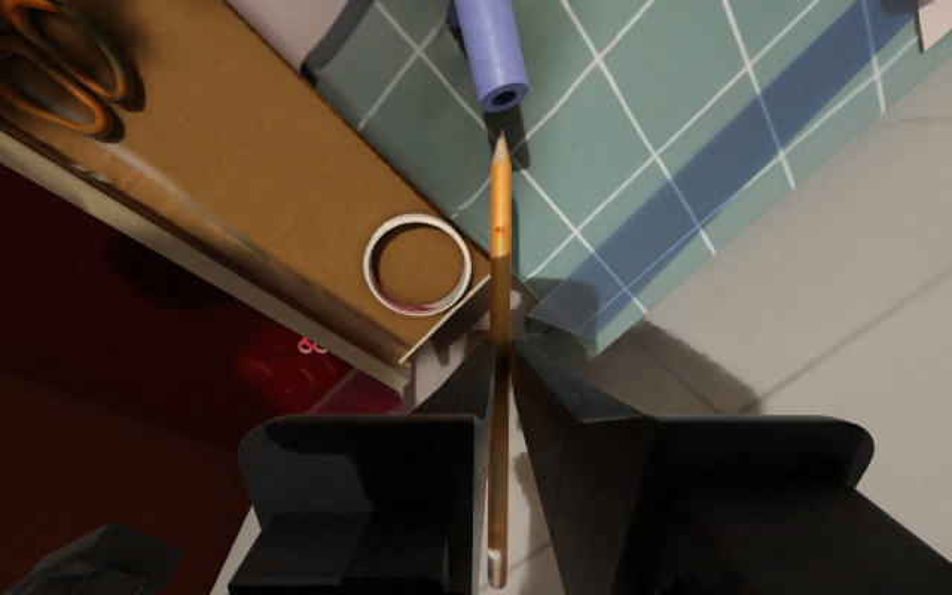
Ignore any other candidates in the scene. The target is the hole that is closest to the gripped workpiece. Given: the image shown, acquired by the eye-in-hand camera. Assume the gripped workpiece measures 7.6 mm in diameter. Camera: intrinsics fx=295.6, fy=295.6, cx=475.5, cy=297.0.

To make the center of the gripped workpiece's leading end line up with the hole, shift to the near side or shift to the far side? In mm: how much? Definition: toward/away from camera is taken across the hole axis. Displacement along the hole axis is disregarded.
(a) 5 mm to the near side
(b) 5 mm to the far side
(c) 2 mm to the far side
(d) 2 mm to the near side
a
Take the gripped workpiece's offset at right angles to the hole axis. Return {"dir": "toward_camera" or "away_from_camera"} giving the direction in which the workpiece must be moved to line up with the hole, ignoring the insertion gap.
{"dir": "toward_camera"}
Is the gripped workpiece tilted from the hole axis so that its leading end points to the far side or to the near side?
Far side
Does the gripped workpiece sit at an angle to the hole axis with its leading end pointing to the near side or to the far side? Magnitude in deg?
11° to the far side
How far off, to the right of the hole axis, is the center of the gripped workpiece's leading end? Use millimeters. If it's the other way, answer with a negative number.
-3
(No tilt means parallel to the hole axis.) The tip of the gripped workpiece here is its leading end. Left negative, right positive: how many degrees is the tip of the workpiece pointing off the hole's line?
13°
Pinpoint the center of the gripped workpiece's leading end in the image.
(501, 128)
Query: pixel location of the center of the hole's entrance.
(504, 98)
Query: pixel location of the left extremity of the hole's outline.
(491, 103)
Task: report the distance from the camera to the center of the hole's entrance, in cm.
12.2 cm
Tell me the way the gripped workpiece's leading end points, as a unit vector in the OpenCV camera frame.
[0.01, -1.00, -0.01]
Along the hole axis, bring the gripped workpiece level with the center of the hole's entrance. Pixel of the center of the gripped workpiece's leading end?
(497, 108)
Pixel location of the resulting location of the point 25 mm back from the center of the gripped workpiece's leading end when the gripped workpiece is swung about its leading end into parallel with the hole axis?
(517, 197)
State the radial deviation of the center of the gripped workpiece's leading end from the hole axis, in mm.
6
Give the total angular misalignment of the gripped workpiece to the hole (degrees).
17
